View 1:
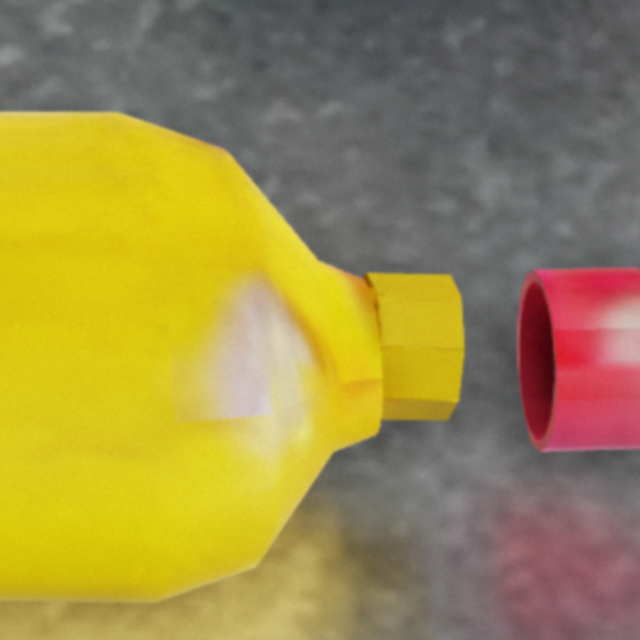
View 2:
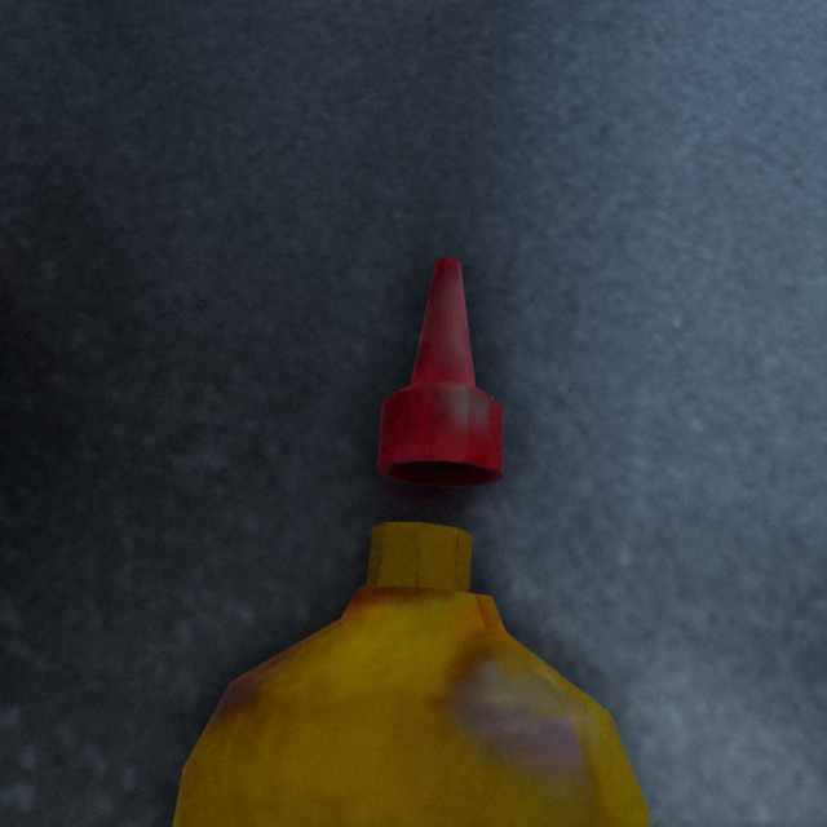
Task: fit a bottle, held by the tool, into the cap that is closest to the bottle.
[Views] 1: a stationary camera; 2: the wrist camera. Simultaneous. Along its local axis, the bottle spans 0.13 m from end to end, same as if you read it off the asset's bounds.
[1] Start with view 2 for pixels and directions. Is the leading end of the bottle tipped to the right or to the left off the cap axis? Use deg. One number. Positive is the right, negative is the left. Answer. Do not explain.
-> +0.5
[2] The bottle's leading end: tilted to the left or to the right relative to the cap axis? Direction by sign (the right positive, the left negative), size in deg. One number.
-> +0.5
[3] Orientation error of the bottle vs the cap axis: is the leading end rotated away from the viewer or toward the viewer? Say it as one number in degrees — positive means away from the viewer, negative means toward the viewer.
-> +2.9
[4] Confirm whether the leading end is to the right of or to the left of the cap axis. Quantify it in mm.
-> 2.2 mm left
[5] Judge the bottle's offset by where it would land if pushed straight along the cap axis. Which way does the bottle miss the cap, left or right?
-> left
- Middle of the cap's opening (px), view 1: [538, 361]
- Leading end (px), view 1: [449, 347]
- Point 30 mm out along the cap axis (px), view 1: [257, 367]
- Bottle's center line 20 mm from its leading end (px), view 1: [263, 344]
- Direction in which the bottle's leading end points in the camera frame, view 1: [0.98, 0.02, 0.22]
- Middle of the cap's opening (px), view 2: [439, 473]
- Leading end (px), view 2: [422, 531]
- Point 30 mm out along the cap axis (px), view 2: [427, 678]
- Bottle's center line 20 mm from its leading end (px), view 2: [411, 671]
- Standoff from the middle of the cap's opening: 9.3 mm
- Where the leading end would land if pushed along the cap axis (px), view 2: [425, 472]
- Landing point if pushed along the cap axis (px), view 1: [535, 345]
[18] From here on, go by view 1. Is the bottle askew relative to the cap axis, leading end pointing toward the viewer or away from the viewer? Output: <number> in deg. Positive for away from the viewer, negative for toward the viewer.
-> +1.8
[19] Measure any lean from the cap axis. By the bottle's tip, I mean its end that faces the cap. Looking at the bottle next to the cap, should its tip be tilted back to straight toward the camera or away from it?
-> Its tip should be tilted back toward the camera.
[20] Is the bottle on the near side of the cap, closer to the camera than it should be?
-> No
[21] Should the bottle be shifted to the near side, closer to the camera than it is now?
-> Yes
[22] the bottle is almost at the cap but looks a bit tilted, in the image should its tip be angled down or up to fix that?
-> its tip should be angled up.
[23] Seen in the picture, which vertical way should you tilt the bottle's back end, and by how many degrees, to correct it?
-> Down, 2.4°
